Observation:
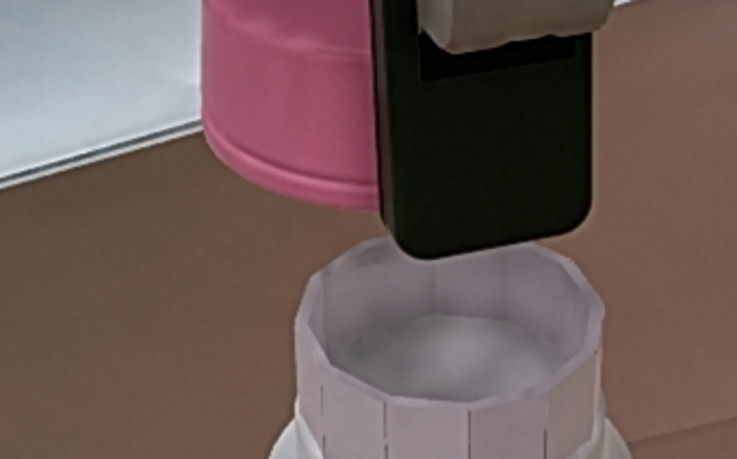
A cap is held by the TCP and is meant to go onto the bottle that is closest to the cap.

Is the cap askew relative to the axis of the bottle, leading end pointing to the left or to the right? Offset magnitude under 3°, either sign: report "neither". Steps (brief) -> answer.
Leading end at (380, 127)
10 mm back along its center line: (381, 47)
If it were straight, that would be at (378, 50)
The difference has a component of 3.5 px to the right
At about 9.15 px/mm, that's 3.5 / 9.15 = 0.4 mm
Its back end leans asin(0.4 / 10) = 2° that way, so its leading end points to the left
Answer: neither
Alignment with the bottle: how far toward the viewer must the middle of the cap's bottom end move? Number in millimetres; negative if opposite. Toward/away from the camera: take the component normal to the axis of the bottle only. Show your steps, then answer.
Leading end at (380, 127), bottle at (451, 313)
Gap along the axis ≈ 12.7 mm
Pushed straight on, it lands at (382, 219)
Its miss has a component of 94.4 px away from the viewer
Scale that way ≈ 5.19 px/mm
Offset = 94.4 / 5.19 = 18.2 mm
Answer: 18.2
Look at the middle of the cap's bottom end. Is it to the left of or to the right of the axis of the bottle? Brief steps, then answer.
Leading end at (380, 127), bottle at (451, 313)
Gap along the axis ≈ 12.7 mm
Pushed straight on, it lands at (382, 219)
Its miss has a component of 67.7 px to the left
Scale that way ≈ 8.92 px/mm
Offset = 67.7 / 8.92 = 7.6 mm
Answer: left
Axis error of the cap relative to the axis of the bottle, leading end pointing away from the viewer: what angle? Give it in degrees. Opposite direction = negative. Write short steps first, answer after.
Leading end at (380, 127)
10 mm back along its center line: (381, 47)
If it were straight, that would be at (378, 50)
The difference has a component of 3.1 px away from the viewer
At about 4.63 px/mm, that's 3.1 / 4.63 = 0.7 mm
Its back end leans asin(0.7 / 10) = 4° that way, so its leading end points toward the viewer
Answer: -4
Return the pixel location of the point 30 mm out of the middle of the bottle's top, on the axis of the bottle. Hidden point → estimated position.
(451, 78)
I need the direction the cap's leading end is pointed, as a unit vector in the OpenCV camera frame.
[-0.08, 0.84, 0.53]
